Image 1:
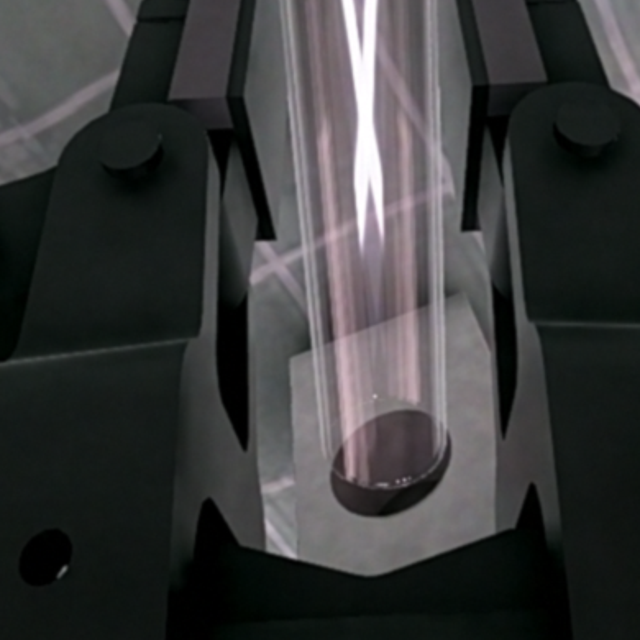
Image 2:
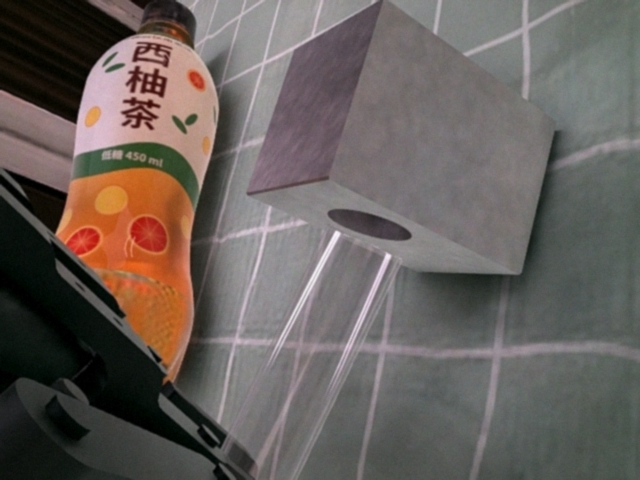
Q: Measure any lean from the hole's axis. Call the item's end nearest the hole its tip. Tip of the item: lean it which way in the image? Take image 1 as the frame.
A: Right
